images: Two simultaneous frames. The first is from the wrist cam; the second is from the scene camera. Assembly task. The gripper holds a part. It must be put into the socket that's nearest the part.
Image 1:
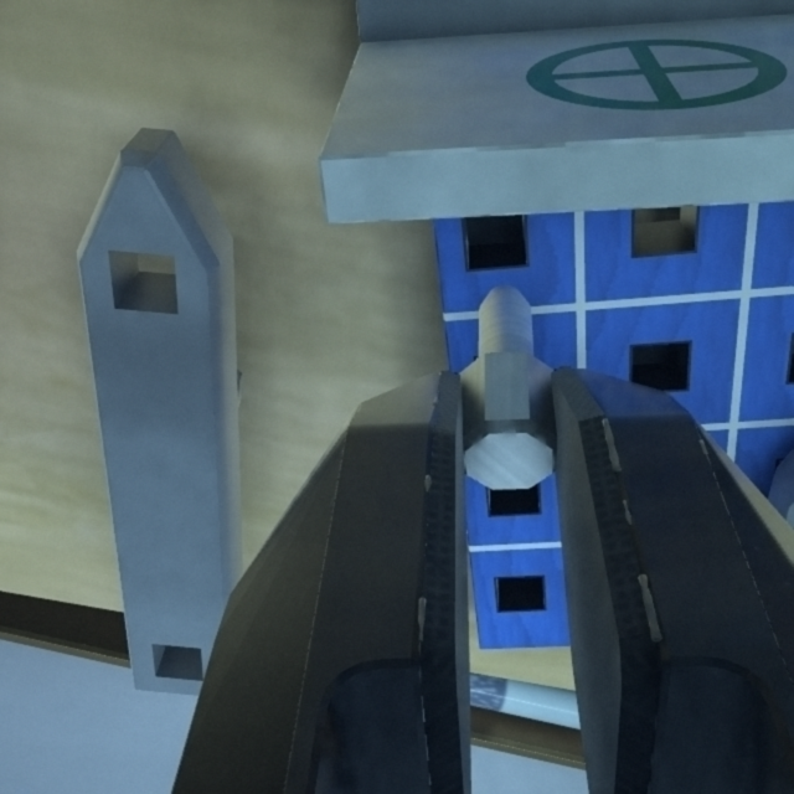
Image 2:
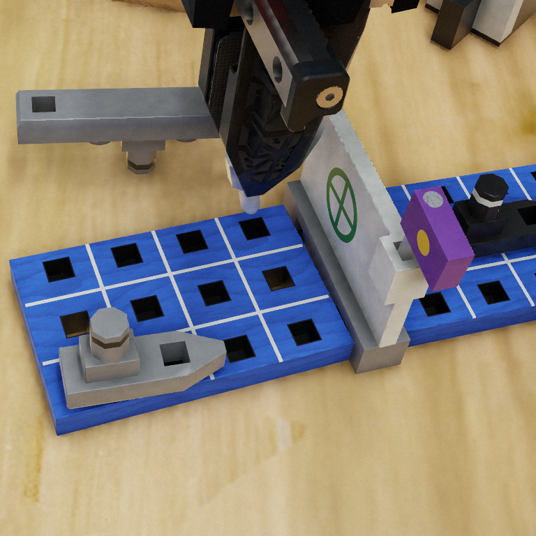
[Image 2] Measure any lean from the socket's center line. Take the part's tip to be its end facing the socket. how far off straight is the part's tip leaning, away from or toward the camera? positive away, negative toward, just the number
+4°
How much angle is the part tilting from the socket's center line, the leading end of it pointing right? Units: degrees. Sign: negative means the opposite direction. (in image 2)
+11
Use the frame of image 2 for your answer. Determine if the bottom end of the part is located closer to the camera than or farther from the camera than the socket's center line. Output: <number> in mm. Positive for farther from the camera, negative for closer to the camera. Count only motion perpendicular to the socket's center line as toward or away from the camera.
-1.9
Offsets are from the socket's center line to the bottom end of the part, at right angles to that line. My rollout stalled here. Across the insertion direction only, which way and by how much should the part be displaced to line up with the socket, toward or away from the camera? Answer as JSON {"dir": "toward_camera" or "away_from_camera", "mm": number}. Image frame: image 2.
{"dir": "away_from_camera", "mm": 1.9}
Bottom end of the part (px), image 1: x=504, y=296
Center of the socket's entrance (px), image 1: x=495, y=240
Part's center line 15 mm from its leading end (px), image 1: x=506, y=381
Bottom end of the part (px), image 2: x=251, y=209
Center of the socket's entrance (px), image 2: x=254, y=228
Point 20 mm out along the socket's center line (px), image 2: x=262, y=187
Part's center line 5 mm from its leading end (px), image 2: x=249, y=199
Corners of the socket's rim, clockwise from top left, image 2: x=239, y=222, x=261, y=217, x=269, y=234, x=247, y=239
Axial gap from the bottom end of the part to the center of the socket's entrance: 10.8 mm
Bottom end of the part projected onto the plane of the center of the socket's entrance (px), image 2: x=247, y=231
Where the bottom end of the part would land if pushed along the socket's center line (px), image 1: x=501, y=259
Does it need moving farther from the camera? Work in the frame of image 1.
No.
